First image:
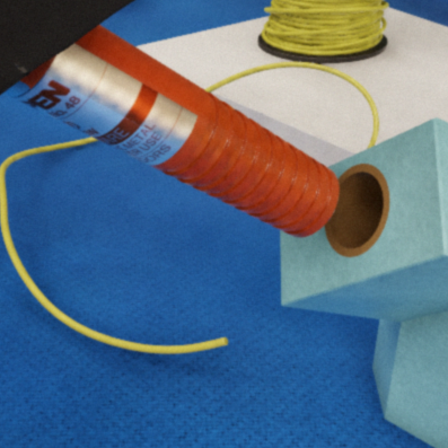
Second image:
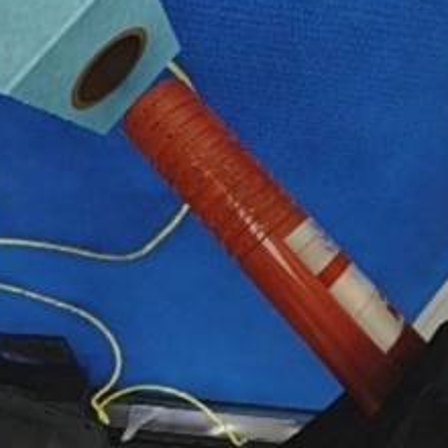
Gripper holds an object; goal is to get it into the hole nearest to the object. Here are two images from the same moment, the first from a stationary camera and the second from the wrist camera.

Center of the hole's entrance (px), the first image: [355, 210]
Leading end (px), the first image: [312, 202]
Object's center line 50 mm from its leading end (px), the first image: [115, 93]
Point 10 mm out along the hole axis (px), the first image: [322, 200]
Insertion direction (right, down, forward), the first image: [0.68, 0.17, 0.72]
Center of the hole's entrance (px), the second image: [111, 69]
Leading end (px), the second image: [152, 105]
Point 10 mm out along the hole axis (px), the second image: [148, 100]
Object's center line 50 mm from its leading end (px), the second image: [317, 288]
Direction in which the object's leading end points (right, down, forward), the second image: [-0.67, -0.72, 0.18]
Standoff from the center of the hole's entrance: 10.8 mm
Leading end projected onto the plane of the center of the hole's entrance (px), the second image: [113, 72]
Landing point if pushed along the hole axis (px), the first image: [348, 212]
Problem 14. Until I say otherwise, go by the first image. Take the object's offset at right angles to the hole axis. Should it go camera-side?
Yes.
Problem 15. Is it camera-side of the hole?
No.
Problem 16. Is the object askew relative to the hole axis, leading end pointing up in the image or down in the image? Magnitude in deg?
Down, 11°
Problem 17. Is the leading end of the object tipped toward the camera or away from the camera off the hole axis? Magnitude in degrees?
Away, 4°
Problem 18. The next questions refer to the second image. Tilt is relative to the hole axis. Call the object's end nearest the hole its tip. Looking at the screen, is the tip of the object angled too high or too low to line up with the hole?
Too high
